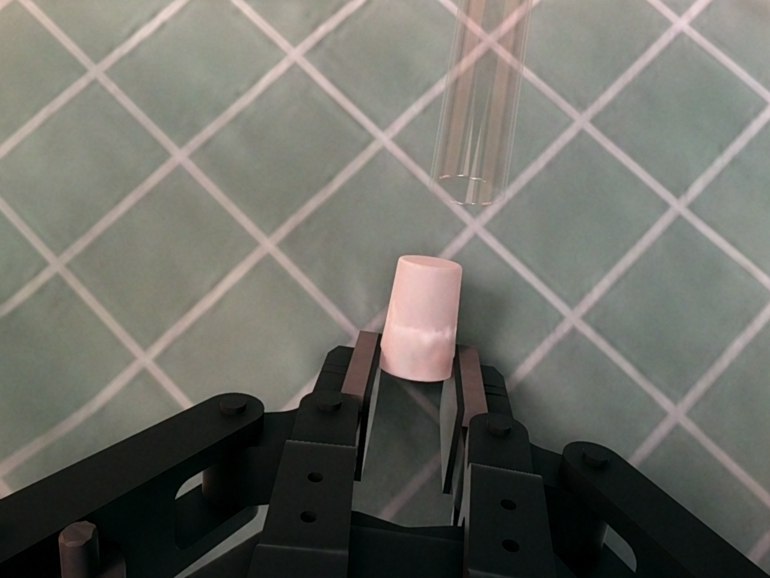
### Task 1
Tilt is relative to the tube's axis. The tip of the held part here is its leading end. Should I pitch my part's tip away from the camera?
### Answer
Yes.
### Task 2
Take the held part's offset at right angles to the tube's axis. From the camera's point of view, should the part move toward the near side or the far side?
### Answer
Toward the far side.
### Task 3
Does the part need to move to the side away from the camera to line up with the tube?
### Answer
Yes
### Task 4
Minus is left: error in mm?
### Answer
-6 mm
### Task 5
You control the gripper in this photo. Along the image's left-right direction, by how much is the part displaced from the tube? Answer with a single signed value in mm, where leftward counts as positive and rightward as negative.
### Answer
+6 mm
